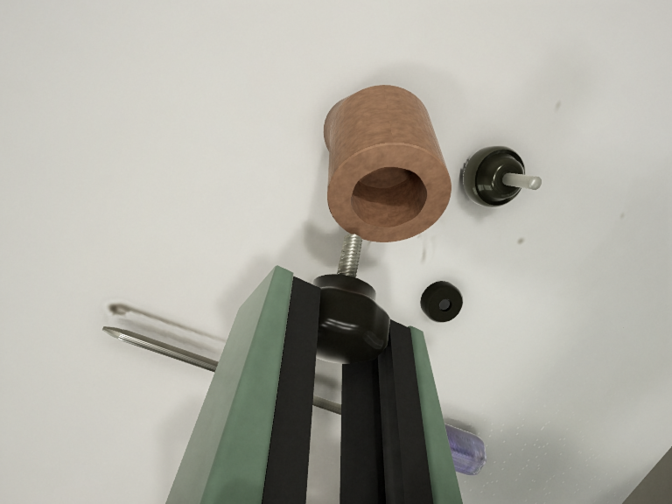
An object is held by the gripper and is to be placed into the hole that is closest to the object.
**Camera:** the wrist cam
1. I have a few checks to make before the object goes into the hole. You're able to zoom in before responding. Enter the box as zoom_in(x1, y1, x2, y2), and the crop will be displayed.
zoom_in(190, 150, 500, 460)
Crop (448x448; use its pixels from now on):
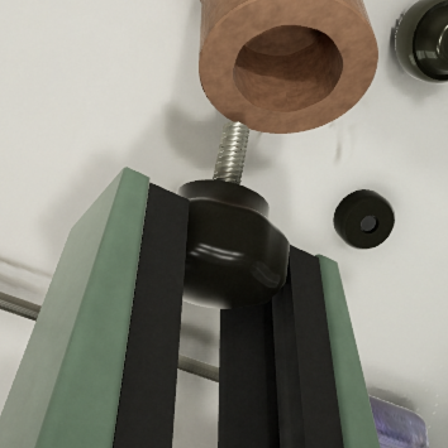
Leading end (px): (236, 129)
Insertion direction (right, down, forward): [0.01, -0.72, 0.70]
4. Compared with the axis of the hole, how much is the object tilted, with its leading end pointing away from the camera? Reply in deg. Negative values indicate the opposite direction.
-11
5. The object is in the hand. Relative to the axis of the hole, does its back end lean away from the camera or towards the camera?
Away
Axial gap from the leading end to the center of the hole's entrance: 12.6 mm
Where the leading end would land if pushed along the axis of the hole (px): (235, 90)
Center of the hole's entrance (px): (287, 71)
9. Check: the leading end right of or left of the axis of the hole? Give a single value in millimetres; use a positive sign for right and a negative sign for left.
-11.7
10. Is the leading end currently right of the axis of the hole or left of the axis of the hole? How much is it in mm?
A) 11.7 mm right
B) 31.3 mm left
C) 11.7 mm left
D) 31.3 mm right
C
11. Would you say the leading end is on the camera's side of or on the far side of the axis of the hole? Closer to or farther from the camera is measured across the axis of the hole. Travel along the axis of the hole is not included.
Far side
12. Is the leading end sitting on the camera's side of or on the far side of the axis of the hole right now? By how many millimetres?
Far side, 4.1 mm
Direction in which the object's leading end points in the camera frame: [0.17, -0.83, 0.53]
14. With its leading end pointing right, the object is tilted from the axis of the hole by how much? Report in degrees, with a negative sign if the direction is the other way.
11
